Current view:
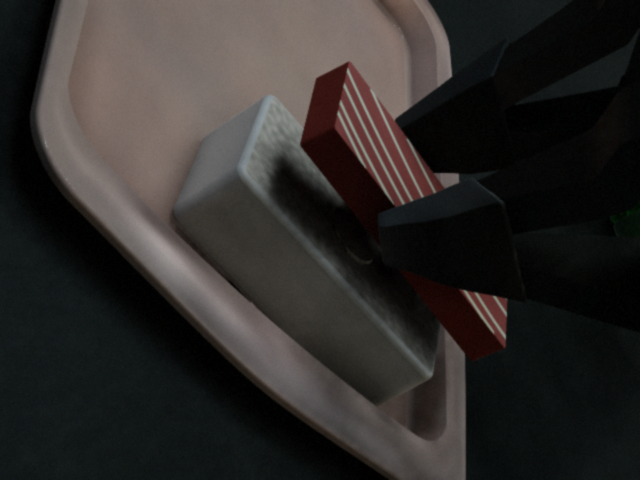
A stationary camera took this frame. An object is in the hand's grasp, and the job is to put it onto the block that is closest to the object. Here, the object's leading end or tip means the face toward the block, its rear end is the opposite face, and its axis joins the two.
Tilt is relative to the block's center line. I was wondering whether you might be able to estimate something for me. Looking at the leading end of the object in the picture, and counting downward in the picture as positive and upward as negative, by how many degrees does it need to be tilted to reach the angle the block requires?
+6°

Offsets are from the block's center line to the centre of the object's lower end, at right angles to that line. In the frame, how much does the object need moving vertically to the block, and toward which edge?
2 mm, toward the top edge

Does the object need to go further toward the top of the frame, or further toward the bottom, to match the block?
Further toward the top

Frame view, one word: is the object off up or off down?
down

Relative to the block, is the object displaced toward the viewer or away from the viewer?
Toward the viewer

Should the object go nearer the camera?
No

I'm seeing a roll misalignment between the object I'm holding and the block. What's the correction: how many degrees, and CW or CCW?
6° CW

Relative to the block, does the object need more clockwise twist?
Yes.

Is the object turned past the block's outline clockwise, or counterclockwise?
counterclockwise
